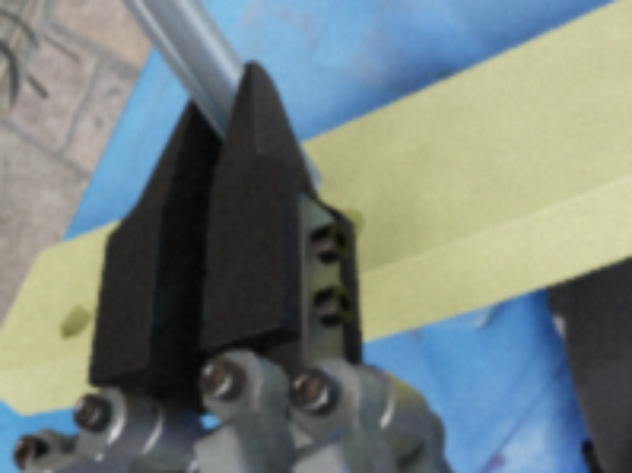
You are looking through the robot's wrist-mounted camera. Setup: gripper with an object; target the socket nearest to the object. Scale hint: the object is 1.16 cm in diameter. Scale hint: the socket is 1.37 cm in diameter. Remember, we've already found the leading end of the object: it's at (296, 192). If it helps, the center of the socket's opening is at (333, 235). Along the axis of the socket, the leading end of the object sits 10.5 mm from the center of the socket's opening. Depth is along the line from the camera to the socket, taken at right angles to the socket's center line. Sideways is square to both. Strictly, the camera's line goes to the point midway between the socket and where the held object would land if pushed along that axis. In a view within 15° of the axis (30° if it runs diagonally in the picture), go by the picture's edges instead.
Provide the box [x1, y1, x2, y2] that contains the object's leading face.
[270, 172, 322, 212]
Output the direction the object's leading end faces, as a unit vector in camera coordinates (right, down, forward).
[0.54, 0.80, 0.26]
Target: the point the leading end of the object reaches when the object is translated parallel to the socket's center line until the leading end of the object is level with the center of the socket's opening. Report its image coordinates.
(325, 226)
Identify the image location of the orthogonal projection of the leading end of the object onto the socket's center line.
(303, 201)
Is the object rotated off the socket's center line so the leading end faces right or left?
left
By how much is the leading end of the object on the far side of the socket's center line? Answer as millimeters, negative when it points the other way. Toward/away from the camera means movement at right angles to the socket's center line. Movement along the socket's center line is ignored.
4
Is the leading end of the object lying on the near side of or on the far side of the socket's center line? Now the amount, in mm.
4 mm to the far side
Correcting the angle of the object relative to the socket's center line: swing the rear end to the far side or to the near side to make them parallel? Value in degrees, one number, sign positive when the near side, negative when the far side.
7
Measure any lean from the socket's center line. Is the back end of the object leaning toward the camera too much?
No
